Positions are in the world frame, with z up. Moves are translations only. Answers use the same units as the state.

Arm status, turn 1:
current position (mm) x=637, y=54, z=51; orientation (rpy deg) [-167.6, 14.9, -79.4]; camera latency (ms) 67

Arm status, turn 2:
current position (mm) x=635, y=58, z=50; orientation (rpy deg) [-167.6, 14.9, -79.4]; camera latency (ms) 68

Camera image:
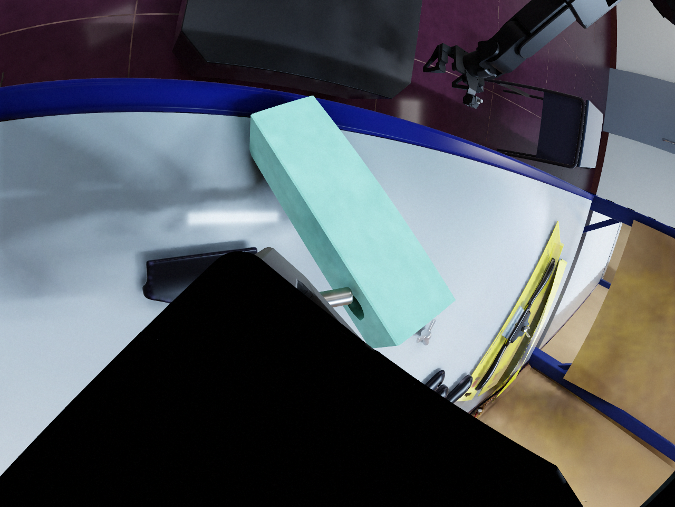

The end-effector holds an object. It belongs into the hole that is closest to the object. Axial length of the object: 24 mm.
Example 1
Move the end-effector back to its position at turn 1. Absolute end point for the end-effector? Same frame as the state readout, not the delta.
x=637, y=54, z=51
